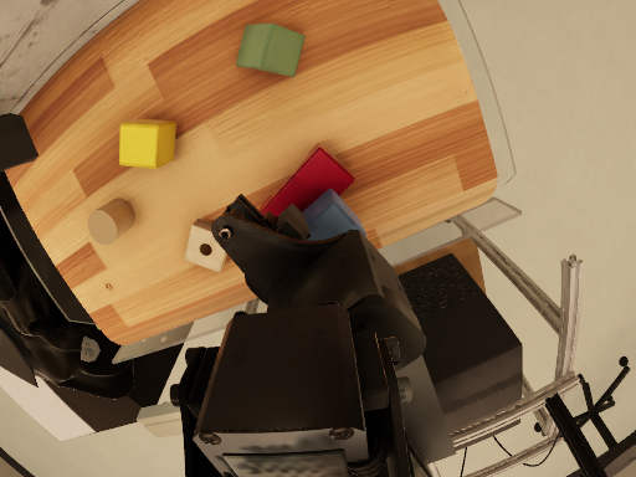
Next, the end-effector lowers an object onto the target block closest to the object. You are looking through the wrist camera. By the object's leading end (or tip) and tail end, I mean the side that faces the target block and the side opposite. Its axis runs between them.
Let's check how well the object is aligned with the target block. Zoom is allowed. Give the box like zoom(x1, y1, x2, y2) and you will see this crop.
zoom(180, 110, 470, 400)
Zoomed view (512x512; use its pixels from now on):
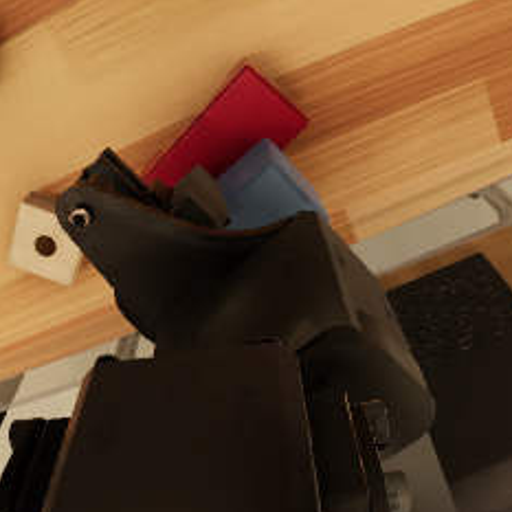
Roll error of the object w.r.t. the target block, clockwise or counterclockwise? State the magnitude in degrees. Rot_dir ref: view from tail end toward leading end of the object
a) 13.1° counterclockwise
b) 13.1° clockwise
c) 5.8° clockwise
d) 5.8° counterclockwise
c
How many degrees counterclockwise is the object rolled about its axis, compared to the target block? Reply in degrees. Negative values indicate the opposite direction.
-5.8
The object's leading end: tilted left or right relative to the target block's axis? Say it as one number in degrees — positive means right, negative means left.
-1.6
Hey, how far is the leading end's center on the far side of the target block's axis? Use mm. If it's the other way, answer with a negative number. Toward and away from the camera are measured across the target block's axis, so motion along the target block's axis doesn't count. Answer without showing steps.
21
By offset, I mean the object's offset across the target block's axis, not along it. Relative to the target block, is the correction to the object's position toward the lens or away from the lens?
Toward the lens
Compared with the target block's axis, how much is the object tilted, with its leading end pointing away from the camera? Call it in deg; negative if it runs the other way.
0.4
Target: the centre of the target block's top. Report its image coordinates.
(218, 157)
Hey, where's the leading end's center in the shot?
(227, 218)
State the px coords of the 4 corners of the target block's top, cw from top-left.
(246, 63), (311, 122), (194, 244), (130, 192)
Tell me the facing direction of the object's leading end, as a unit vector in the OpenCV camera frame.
[-0.04, -0.40, 0.92]
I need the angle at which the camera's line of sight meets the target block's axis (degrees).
16.9°
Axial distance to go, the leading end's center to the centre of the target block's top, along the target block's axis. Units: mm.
Can't tell exactly from this far: roughly 0 to 9 mm. A closer look would help.
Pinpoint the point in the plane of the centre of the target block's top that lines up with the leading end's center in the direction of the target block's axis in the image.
(228, 216)
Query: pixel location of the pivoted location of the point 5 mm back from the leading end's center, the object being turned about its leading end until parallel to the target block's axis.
(227, 224)
